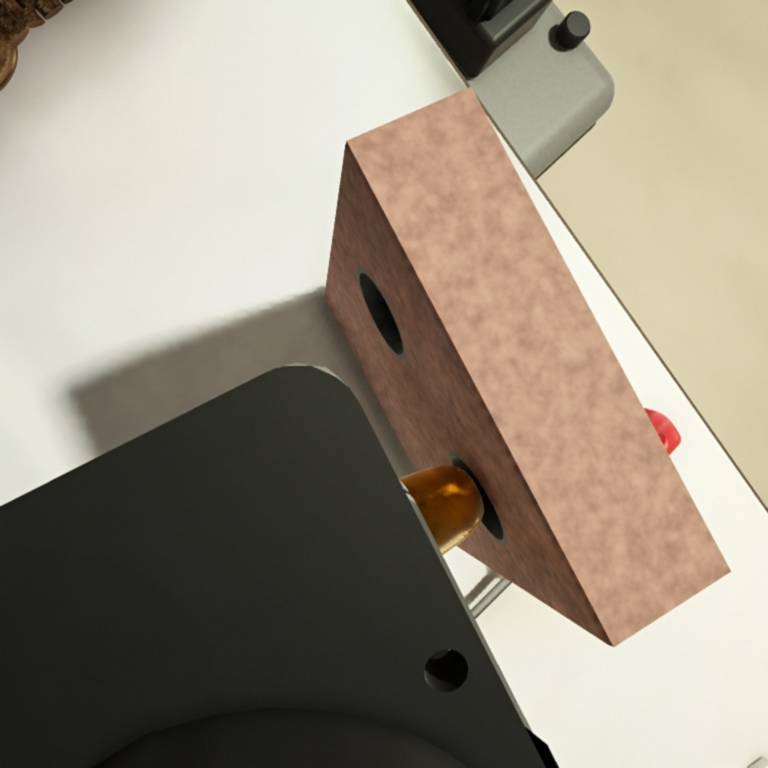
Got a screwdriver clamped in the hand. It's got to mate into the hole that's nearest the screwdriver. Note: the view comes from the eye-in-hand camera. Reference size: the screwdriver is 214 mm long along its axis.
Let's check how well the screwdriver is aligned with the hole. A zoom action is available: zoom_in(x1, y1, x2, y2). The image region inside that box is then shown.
zoom_in(350, 390, 560, 600)
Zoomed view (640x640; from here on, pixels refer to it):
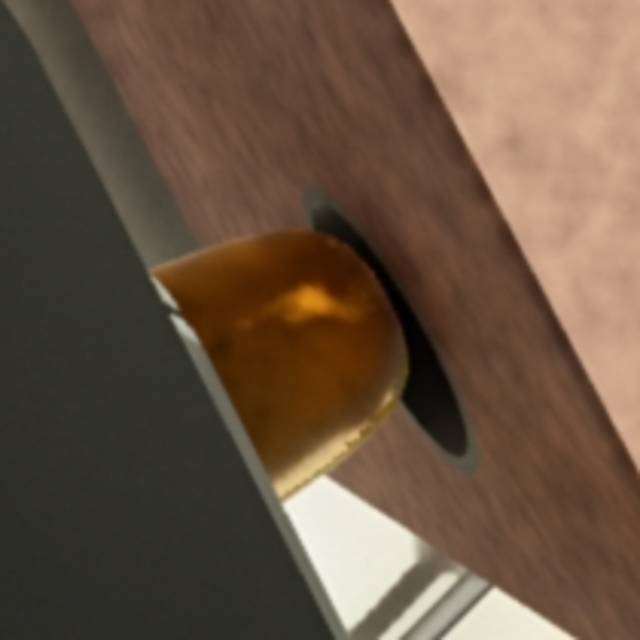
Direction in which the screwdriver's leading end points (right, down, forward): [0.88, -0.44, 0.14]
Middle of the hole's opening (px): [386, 328]
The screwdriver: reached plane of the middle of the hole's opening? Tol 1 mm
Yes
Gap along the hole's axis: 0.8 mm
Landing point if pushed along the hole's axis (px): [387, 293]
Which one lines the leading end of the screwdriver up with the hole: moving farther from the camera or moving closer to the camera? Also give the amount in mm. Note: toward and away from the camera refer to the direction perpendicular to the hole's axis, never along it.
Farther, 7.7 mm
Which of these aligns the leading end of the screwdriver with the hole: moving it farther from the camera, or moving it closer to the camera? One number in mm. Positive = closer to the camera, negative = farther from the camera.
-7.7
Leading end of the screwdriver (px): [380, 297]
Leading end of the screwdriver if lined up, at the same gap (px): [379, 332]
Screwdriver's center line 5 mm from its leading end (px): [330, 324]
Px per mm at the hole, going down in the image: 11.4
